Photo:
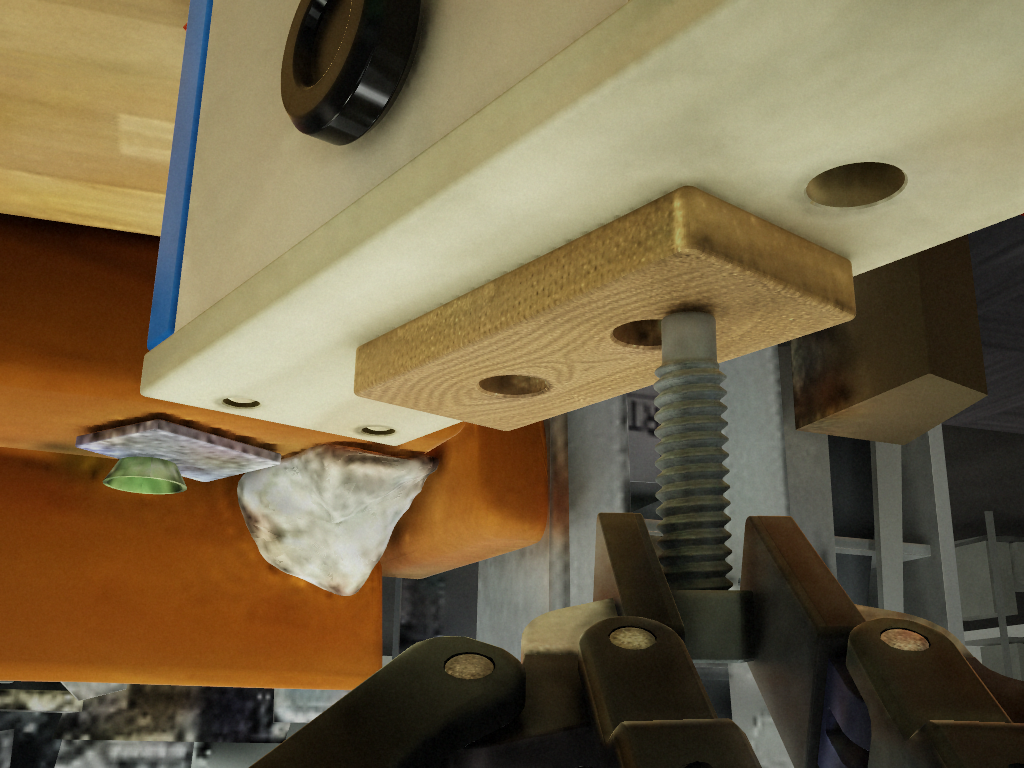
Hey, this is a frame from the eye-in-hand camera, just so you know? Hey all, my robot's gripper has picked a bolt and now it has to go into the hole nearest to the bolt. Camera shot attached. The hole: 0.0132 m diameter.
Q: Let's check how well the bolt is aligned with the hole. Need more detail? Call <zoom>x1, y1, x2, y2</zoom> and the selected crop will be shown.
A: <zoom>510, 230, 850, 570</zoom>
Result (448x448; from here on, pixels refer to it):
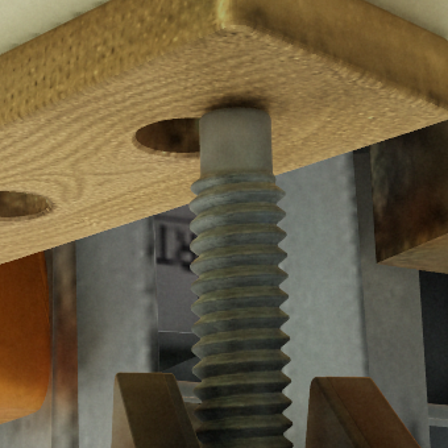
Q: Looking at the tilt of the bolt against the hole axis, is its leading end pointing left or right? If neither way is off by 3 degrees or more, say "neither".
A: neither
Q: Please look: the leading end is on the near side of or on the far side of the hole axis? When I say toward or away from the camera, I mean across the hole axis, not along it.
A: near side
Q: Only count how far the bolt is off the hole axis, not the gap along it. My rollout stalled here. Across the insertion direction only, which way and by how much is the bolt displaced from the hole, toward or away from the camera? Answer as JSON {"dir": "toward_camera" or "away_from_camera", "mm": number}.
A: {"dir": "toward_camera", "mm": 9}
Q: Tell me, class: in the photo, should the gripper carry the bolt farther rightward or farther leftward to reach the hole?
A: It should carry it farther leftward.
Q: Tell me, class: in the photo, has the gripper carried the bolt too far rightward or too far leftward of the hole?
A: It has carried it too far rightward.
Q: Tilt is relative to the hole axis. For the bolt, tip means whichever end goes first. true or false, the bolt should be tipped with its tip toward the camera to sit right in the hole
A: false
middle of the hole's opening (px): (187, 138)
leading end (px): (235, 114)
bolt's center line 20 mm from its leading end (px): (239, 281)
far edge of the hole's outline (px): (189, 156)
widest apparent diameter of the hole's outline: 106 px
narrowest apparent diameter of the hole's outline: 37 px
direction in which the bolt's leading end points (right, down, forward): [0.01, -0.98, 0.19]
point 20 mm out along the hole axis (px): (192, 292)
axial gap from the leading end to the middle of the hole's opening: 1 mm
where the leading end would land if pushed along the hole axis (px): (234, 109)
